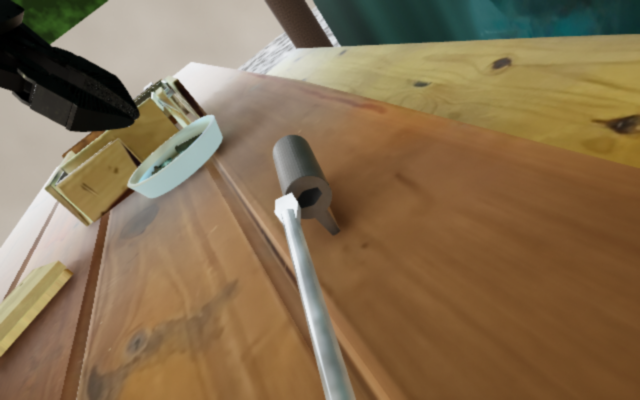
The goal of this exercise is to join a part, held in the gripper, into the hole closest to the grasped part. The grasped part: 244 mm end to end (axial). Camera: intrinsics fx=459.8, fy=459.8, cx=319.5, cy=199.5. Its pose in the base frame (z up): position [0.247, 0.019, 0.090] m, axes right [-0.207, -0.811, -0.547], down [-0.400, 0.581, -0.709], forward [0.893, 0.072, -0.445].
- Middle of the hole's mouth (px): (308, 198)
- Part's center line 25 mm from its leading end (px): (292, 227)
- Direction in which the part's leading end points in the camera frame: [-0.19, -0.42, 0.89]
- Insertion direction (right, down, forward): [-0.18, -0.42, 0.89]
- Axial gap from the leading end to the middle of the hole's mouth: 1.7 mm
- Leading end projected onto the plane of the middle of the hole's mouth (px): (283, 195)
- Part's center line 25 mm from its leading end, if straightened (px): (291, 226)
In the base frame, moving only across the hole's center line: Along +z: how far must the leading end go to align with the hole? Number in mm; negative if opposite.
-7.3
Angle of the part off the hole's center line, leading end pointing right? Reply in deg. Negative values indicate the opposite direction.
0
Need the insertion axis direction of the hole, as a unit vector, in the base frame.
[1.00, -0.04, 0.00]
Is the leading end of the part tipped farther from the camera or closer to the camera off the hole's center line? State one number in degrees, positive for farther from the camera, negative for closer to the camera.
0
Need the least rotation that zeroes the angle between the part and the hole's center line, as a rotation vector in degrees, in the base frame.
[0, 0, 0]
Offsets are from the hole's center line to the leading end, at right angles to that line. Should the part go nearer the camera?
No
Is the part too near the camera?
Yes
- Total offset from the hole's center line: 10.4 mm
